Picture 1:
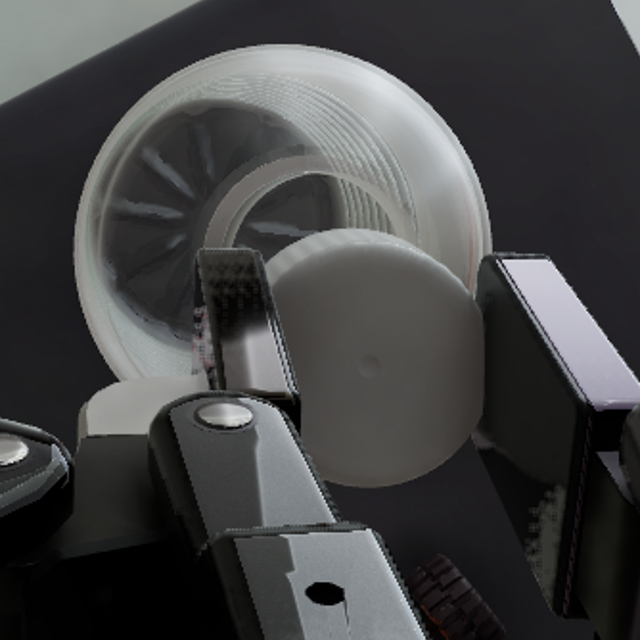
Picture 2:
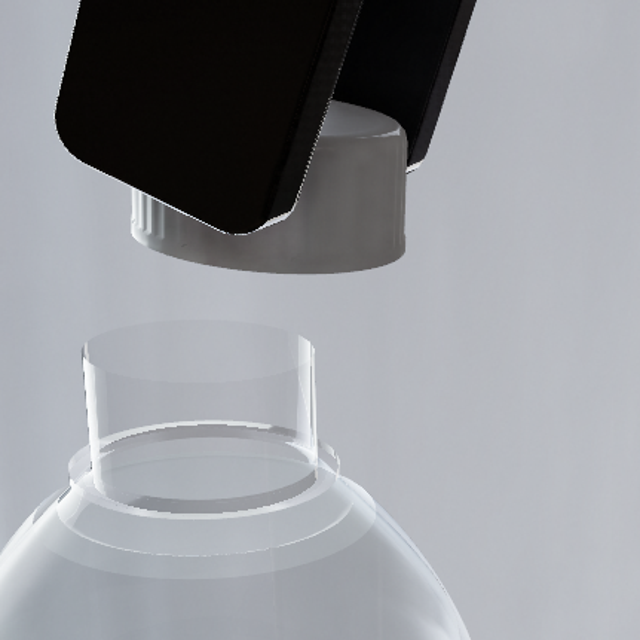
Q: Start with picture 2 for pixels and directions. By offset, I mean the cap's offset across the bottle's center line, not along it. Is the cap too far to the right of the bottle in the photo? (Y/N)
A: Y

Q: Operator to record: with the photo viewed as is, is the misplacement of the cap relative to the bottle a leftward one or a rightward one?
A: Rightward

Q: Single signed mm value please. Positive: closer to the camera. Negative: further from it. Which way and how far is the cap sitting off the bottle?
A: 2.9

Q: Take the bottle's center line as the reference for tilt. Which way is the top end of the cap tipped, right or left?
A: It's tipped right.
